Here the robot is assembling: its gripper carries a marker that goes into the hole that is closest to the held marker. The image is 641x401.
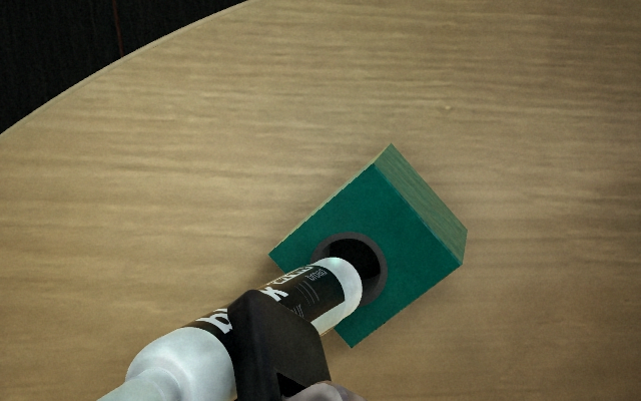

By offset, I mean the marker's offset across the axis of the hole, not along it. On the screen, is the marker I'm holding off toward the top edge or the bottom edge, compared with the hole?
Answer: bottom
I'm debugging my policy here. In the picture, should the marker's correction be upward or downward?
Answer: Upward
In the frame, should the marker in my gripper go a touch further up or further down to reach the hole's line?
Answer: up
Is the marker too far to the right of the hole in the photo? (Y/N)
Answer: N
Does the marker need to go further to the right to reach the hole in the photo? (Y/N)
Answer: Y
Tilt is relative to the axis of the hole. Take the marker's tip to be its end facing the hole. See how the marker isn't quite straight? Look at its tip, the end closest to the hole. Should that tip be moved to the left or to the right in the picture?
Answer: Left
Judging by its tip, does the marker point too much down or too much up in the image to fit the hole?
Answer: down
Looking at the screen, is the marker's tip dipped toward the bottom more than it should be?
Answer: Yes
